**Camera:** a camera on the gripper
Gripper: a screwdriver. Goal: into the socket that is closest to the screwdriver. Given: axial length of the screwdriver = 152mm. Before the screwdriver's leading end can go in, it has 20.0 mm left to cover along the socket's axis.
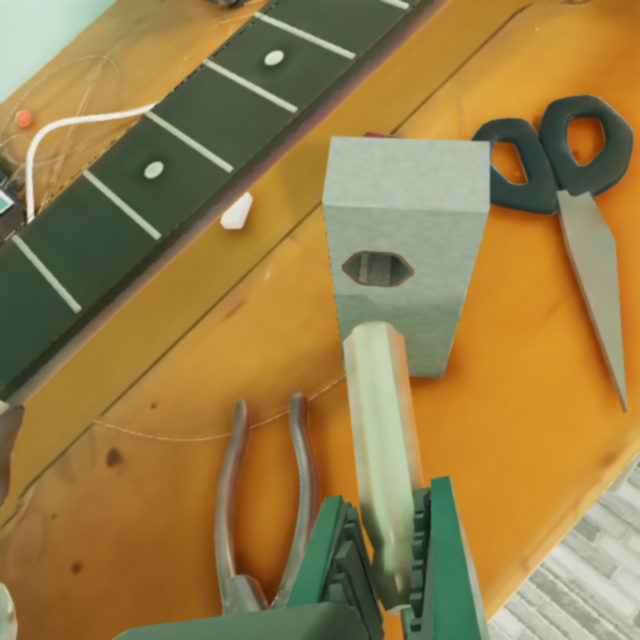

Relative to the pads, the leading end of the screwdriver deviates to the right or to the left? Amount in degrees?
1 deg left
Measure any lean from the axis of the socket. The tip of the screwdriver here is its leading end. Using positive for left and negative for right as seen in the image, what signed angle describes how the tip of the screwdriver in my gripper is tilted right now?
10°
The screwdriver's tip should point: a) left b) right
b
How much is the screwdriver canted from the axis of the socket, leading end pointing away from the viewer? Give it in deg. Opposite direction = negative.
12
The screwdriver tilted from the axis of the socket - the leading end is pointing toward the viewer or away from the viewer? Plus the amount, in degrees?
12 deg away
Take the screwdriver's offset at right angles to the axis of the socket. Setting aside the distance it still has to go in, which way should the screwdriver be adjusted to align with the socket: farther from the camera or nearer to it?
Farther
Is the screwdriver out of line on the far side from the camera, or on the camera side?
On the camera side, 2 mm.
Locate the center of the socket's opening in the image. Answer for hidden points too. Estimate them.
(377, 269)
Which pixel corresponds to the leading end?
(372, 331)
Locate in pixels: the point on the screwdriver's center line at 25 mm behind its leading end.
(383, 415)
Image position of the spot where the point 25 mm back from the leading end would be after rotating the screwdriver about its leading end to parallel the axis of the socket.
(363, 423)
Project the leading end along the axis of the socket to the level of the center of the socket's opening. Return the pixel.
(377, 266)
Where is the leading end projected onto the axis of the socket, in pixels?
(371, 334)
